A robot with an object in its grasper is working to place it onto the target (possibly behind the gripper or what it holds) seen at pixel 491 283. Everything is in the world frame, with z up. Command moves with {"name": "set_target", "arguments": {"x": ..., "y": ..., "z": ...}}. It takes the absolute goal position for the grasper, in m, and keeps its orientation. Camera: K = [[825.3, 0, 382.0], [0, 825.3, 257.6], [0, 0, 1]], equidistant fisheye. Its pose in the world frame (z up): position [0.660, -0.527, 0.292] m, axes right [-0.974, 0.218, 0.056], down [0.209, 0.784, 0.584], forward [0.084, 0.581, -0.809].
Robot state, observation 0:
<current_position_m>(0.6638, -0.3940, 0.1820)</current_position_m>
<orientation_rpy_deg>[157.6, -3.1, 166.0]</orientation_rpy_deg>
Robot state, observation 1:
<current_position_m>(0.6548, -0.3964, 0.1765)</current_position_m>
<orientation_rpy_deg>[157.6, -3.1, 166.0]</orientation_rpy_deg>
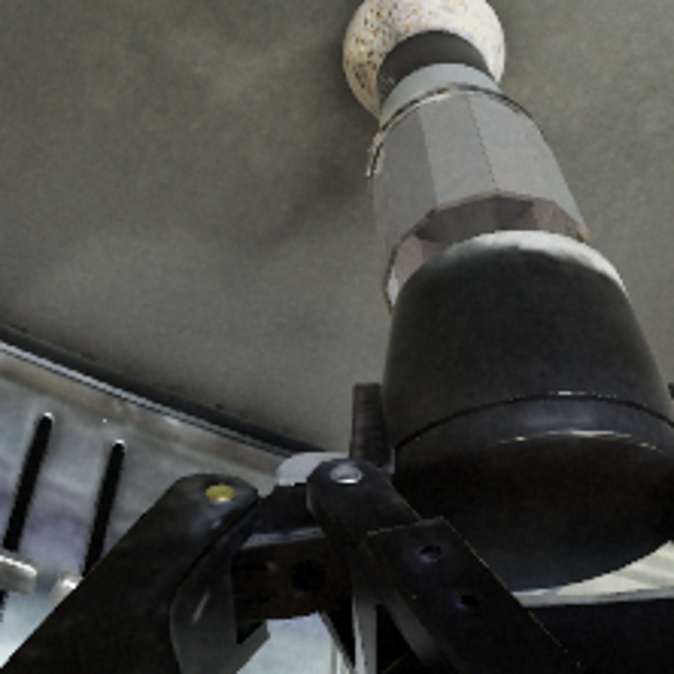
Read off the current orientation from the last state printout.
[157.6, -3.1, 166.0]
